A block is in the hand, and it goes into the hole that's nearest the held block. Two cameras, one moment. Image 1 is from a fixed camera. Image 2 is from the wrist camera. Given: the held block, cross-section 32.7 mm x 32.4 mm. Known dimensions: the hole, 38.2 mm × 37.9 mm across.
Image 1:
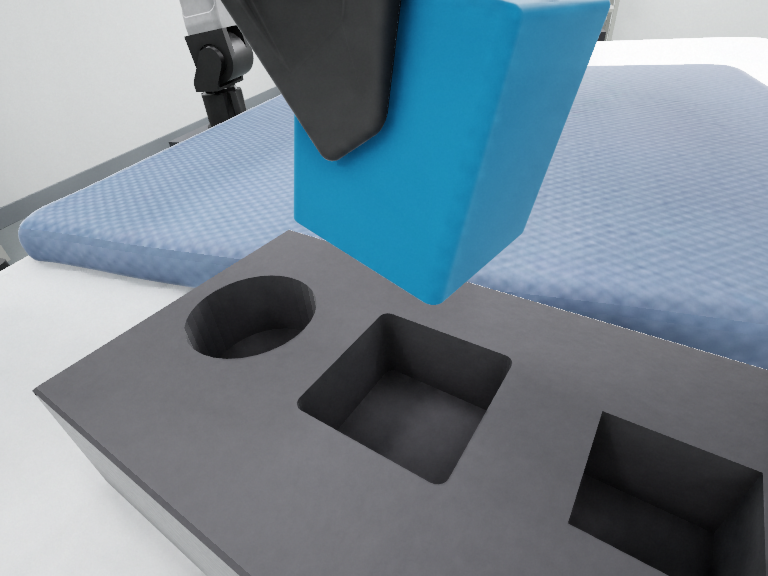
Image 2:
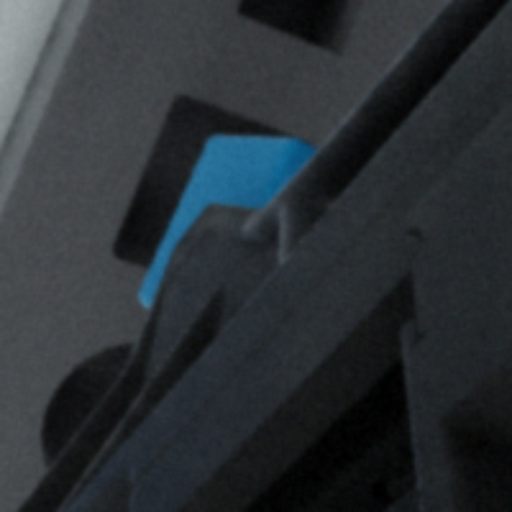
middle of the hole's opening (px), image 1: [407, 381]
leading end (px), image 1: [412, 224]
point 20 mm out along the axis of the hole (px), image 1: [403, 315]
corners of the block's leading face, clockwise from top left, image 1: [288, 218], [398, 168], [526, 230], [434, 310]
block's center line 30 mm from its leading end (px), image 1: [448, 48]
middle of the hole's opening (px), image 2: [221, 201]
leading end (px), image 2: [252, 251]
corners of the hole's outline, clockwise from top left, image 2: [176, 91], [328, 149], [265, 306], [108, 255]
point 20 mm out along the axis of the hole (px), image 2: [247, 228]
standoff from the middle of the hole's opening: 38.5 mm
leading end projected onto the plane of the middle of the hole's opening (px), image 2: [201, 194]
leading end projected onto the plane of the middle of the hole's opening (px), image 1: [417, 367]
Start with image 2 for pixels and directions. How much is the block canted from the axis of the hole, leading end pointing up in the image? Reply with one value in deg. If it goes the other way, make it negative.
-12
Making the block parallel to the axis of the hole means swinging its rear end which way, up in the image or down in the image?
down
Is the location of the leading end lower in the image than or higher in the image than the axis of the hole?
higher
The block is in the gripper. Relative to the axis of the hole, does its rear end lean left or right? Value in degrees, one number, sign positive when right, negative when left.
+3
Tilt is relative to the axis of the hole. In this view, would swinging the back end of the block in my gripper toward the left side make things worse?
No
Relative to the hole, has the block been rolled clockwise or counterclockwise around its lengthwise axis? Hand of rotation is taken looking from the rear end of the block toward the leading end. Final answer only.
clockwise
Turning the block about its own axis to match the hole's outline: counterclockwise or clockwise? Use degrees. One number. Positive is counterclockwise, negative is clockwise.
+6
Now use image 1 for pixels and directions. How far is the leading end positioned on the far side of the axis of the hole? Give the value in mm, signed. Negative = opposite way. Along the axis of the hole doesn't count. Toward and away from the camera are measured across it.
+4.3
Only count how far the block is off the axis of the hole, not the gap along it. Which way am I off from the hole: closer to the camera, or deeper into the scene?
Deeper into the scene.
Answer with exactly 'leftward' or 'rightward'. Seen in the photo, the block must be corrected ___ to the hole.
leftward
